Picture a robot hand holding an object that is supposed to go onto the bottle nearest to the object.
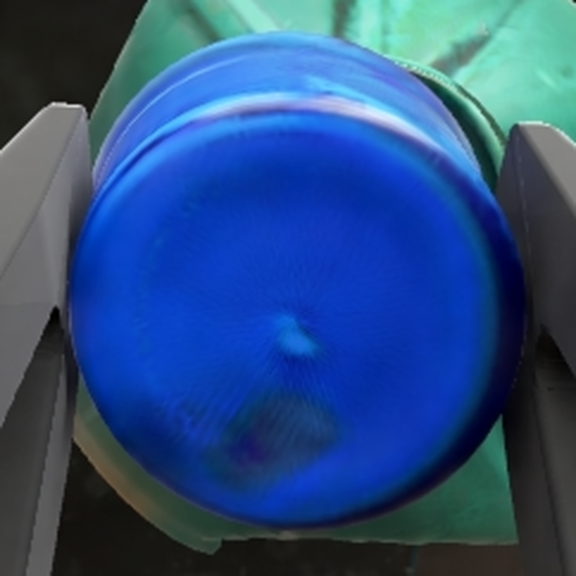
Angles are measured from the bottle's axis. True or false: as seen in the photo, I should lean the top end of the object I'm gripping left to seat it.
True

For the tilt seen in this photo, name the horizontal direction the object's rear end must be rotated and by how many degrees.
Left, 2.2°

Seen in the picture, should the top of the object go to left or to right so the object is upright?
left

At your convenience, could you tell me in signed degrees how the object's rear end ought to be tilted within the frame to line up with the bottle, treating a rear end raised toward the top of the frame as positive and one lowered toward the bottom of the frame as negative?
+22.9°

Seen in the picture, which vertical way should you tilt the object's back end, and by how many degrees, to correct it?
Up, 22.9°

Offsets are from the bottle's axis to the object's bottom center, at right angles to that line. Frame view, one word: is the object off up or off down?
down

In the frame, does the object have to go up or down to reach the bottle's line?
It has to go up in the frame.

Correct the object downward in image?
No

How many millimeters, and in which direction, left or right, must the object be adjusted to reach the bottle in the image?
8.8 mm, right

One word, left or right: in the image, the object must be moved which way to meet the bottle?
right
